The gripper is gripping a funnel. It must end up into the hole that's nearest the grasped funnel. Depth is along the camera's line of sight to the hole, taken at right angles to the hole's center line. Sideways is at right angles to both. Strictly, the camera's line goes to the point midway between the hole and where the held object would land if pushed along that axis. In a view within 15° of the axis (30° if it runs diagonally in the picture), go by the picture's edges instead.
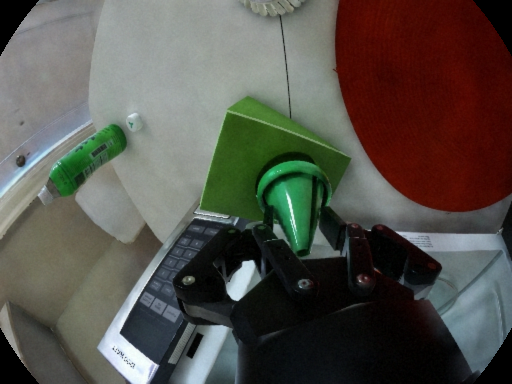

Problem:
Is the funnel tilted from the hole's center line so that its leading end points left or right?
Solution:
right

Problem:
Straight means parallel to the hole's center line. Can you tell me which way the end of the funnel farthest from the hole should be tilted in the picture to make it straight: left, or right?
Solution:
Right

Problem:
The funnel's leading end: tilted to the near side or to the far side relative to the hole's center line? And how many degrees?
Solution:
2° to the near side

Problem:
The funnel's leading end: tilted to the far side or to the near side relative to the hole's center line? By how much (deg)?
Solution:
2° to the near side

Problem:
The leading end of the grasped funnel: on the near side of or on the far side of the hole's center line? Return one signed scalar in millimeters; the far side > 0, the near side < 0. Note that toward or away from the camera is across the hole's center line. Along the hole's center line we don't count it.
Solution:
1.6

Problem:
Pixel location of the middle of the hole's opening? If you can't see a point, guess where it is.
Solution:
[290, 185]

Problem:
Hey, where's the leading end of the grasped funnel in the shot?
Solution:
[294, 191]

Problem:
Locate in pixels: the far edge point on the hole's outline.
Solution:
[305, 207]

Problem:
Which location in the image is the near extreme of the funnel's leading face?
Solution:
[275, 165]

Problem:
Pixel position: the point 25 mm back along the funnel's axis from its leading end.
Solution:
[296, 210]

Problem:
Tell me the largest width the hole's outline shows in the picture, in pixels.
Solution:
70

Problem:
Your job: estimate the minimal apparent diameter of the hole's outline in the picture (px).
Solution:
59

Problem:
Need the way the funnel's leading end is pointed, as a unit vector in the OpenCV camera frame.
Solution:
[0.04, -0.64, 0.76]

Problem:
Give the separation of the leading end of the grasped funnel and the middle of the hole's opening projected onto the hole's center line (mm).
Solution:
10.4

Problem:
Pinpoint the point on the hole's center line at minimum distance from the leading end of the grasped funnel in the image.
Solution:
[293, 190]

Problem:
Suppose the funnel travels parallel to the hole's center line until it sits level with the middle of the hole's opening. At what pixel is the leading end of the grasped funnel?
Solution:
[290, 186]

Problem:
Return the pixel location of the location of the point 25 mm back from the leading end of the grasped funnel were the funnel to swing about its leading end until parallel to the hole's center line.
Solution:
[303, 205]
